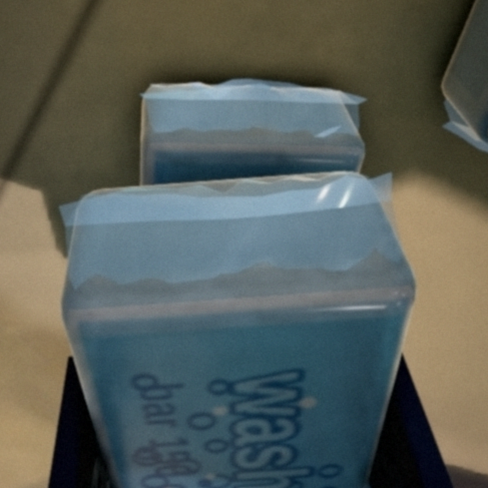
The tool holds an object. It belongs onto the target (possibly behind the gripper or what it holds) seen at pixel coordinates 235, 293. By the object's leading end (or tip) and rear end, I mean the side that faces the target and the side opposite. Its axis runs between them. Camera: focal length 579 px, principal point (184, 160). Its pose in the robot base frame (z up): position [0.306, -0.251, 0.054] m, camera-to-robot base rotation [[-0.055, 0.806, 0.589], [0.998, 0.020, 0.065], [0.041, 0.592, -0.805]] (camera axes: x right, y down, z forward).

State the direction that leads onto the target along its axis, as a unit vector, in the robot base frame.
[0.00, 0.00, -1.00]

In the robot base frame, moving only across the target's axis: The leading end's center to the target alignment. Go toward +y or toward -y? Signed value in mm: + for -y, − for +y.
-5.3

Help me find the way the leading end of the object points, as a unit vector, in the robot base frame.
[0.00, 0.01, -1.00]

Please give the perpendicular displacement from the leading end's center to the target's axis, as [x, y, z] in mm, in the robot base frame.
[10.2, 5.3, 0.0]

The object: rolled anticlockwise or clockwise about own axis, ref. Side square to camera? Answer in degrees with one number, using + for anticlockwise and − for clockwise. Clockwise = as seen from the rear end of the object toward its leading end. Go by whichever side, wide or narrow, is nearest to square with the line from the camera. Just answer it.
-3

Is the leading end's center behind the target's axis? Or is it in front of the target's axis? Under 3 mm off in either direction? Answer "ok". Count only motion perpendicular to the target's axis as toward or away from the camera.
in front

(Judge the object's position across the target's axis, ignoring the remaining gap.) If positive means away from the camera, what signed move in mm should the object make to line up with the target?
+11.0 mm

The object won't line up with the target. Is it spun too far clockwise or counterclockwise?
It's spun 7° too far counterclockwise.

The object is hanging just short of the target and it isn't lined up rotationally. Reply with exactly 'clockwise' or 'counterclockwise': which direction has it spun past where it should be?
counterclockwise

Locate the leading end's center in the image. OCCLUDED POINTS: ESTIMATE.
(227, 343)

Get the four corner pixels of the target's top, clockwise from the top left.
(147, 146), (366, 151), (294, 394), (142, 395)

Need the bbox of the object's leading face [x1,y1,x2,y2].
[83, 164, 361, 457]

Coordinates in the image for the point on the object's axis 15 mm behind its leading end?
(234, 406)

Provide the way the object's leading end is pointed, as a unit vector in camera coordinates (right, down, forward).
[-0.04, -0.59, 0.81]

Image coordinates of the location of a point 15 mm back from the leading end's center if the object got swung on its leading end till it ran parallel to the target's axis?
(235, 406)

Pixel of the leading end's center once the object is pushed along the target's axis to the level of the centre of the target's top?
(218, 266)

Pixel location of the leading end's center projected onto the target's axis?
(246, 370)
